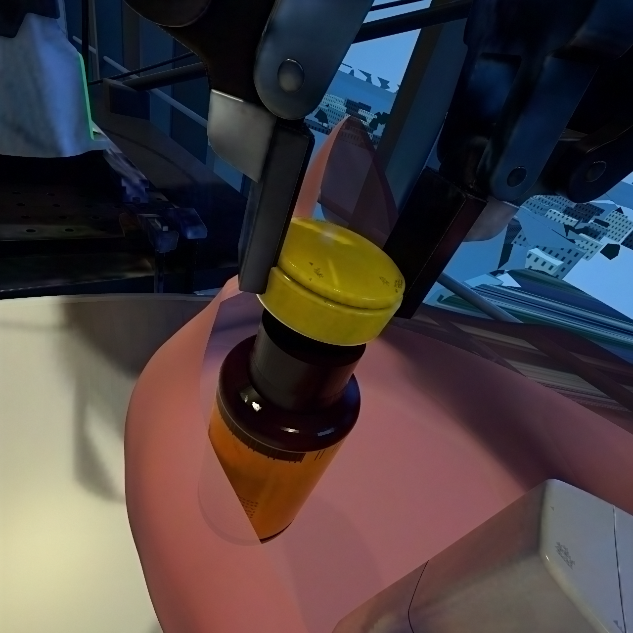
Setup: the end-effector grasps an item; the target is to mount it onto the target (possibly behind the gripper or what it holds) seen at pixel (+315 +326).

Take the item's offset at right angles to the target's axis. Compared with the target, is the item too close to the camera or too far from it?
Too far

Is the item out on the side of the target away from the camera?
Yes

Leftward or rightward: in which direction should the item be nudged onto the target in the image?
Rightward

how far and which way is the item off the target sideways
1.9 mm left
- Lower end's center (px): (321, 295)
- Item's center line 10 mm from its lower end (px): (334, 267)
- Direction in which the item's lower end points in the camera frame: [-0.35, 0.74, 0.57]
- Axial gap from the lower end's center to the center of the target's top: 7.6 mm
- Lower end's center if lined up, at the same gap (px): (323, 306)
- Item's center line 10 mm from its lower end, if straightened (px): (332, 266)
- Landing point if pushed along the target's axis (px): (313, 315)
